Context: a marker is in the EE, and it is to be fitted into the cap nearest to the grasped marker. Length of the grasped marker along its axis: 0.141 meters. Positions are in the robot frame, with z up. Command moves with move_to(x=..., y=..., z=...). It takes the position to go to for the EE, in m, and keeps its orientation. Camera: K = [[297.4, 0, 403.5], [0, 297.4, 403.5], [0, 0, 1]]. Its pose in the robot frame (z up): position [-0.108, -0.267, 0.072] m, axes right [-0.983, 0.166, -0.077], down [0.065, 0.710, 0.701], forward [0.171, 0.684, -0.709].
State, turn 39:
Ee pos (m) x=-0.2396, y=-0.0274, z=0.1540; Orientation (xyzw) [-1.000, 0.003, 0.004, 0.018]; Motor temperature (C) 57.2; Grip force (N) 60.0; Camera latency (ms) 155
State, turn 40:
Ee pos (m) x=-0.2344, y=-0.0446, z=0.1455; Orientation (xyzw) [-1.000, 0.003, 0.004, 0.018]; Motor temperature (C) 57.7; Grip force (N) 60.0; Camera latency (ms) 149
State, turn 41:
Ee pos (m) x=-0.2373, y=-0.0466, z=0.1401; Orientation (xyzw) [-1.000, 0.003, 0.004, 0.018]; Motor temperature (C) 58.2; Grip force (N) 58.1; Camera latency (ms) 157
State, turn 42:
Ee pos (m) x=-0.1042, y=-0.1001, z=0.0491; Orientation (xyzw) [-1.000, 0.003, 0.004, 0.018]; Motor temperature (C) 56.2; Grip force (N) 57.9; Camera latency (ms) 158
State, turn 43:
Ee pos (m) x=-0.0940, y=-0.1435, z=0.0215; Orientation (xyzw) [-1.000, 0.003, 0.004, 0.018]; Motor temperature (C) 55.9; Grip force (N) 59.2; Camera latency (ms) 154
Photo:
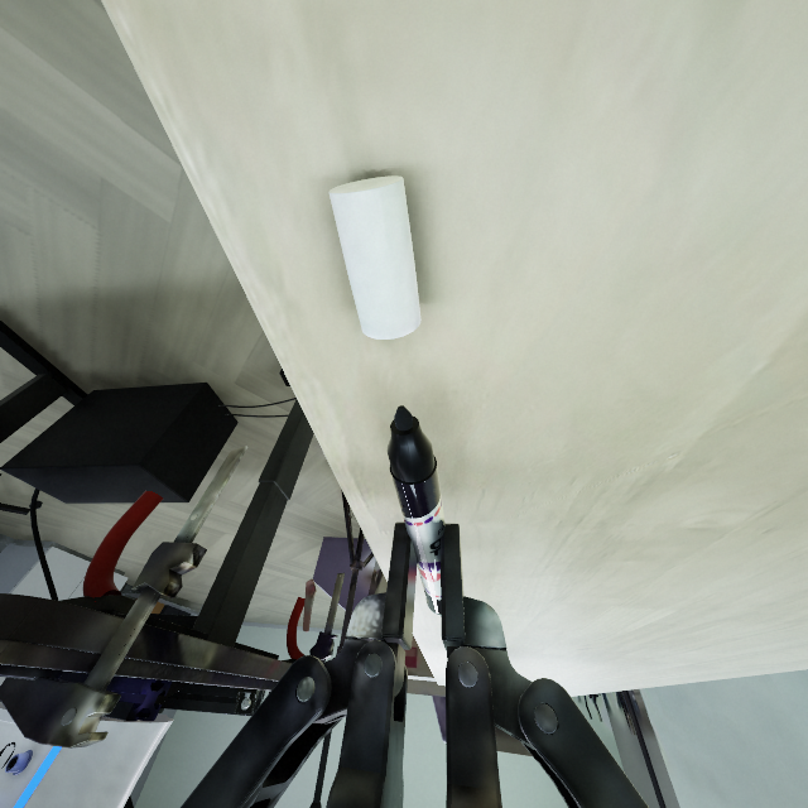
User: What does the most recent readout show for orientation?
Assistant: [-1.000, 0.003, 0.004, 0.018]

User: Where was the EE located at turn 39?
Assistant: x=-0.2396, y=-0.0274, z=0.1540

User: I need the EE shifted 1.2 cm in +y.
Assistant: move_to(x=-0.0940, y=-0.1315, z=0.0215)

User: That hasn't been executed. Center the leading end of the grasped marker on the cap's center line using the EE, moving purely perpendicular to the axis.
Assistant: move_to(x=-0.0934, y=-0.1435, z=0.0114)
